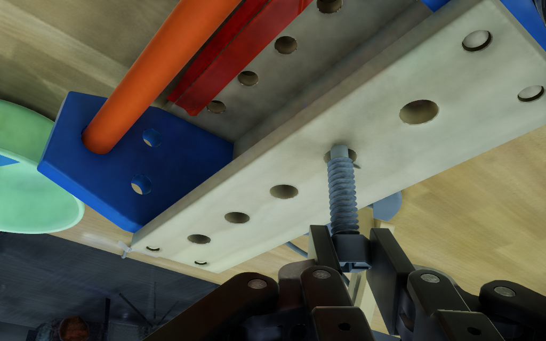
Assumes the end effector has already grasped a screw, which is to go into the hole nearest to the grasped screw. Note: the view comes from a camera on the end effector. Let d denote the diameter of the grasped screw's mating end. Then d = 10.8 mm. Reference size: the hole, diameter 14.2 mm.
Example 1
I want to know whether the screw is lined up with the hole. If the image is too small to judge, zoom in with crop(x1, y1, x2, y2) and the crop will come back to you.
crop(260, 70, 420, 230)
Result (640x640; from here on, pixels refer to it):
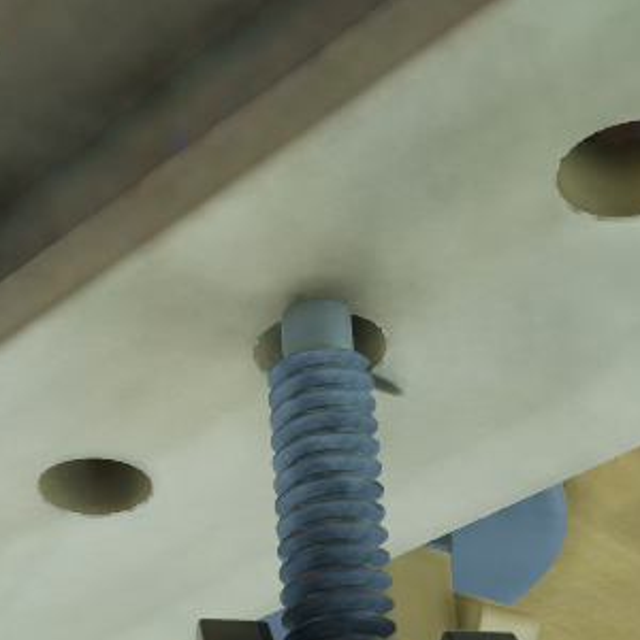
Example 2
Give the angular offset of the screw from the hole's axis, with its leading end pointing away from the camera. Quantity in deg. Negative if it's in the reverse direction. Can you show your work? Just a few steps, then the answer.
If it were straight, the screw would be seen about 54° from end-on
It's seen about 61° from end-on
Its rear end leans 61 - 54 = 7° further from the camera, so its leading end points nearer to the camera
Final answer: -7
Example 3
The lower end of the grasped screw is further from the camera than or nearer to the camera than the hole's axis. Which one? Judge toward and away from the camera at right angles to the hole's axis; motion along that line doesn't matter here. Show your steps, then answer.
Leading end at (315, 311), hole at (321, 351)
Gap along the axis ≈ 1.2 mm
Pushed straight in, it lands at (314, 302)
Its miss has a component of 48.7 px nearer to the camera
Scale that way ≈ 5.32 px/mm
Offset = 48.7 / 5.32 = 9.2 mm
Final answer: nearer
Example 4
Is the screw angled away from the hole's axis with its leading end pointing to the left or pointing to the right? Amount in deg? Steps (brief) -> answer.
Leading end at (315, 311)
30 mm back along its center line: (335, 576)
If it were straight, that would be at (331, 560)
The difference has a component of 2.6 px to the right
At about 10.33 px/mm, that's 2.6 / 10.33 = 0.3 mm
Its rear end leans asin(0.3 / 30) = 1° that way, so its leading end points to the left
Final answer: 1° left
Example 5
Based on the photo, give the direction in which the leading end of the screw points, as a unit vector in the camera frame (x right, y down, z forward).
[0.00, -0.90, 0.44]
